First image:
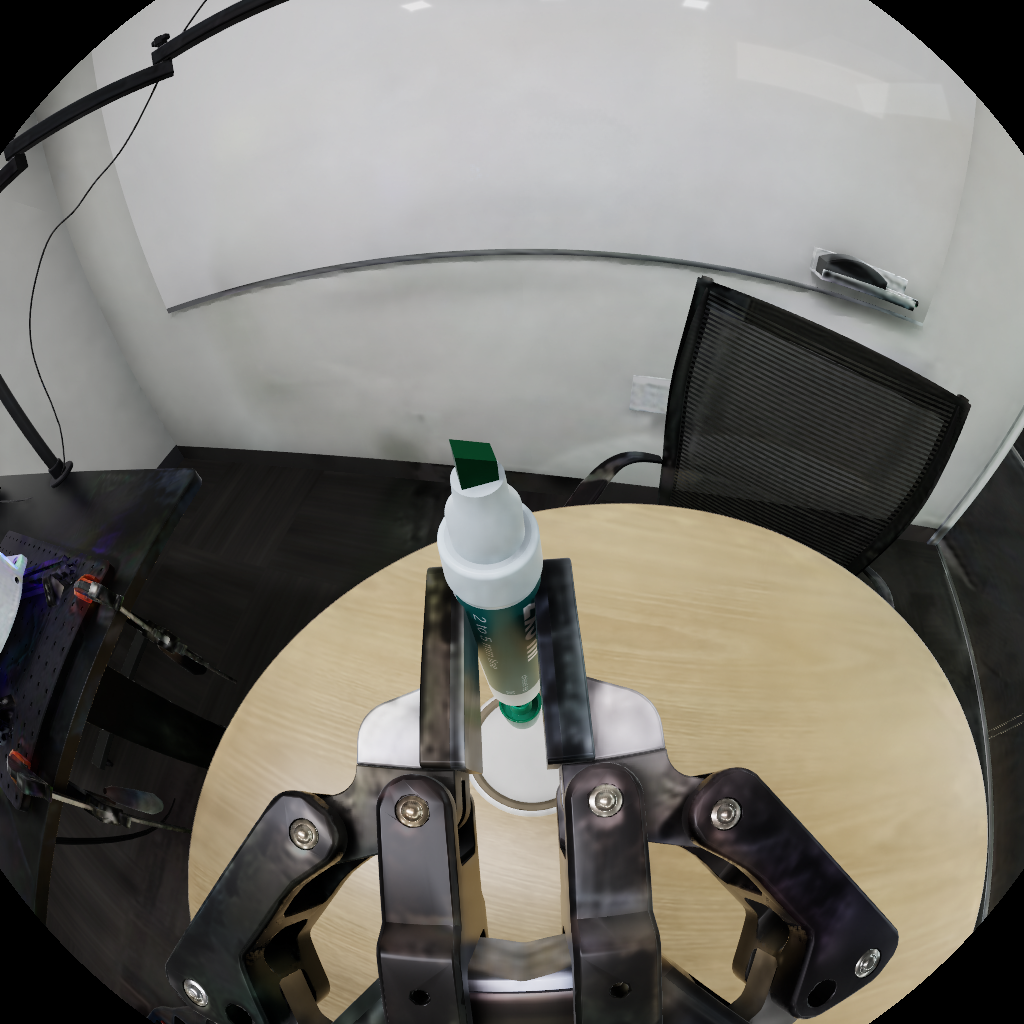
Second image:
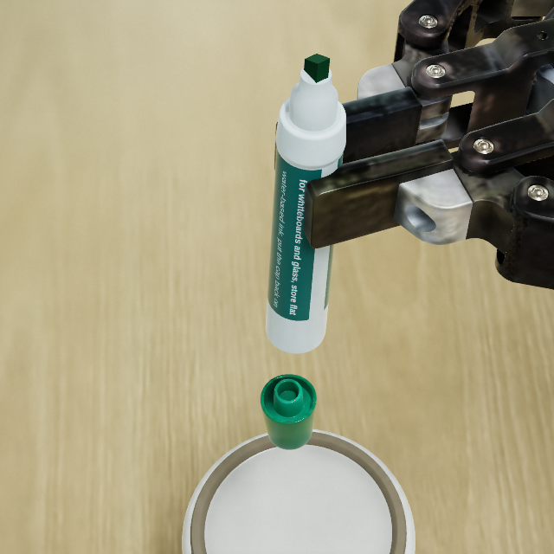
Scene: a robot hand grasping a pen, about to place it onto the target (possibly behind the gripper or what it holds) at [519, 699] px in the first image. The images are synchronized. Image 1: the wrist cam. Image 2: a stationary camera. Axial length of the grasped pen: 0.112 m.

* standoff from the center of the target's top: 36.0 mm
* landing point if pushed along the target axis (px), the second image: (297,387)
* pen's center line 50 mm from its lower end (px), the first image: (505,631)
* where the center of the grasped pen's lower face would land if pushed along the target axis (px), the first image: (520,706)
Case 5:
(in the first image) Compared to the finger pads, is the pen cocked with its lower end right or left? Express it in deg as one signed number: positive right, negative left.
+0.2
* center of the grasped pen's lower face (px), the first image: (515,681)
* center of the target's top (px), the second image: (288,390)
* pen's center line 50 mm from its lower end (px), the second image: (304,226)
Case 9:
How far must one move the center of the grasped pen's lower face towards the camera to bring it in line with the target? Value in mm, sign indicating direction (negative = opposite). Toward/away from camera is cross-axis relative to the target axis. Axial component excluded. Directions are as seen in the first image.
-3.2
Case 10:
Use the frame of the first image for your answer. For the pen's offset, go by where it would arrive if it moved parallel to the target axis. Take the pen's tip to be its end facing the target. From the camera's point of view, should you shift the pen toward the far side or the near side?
The far side
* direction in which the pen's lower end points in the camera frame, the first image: [0.05, 0.59, 0.80]
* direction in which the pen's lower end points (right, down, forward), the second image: [-0.03, 0.59, 0.81]
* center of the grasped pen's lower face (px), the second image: (295,329)
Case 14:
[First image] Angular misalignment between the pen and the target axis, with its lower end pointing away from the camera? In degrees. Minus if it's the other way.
+3.9
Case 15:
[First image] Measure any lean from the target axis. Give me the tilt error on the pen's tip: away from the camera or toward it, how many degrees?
Away from the camera, 3.9°
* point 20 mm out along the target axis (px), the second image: (286,359)
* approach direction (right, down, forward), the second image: [0.03, 0.56, 0.82]
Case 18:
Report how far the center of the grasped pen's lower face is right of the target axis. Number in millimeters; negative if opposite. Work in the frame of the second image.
+3.0
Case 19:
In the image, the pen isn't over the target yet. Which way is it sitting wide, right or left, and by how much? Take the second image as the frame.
Right, 3.0 mm
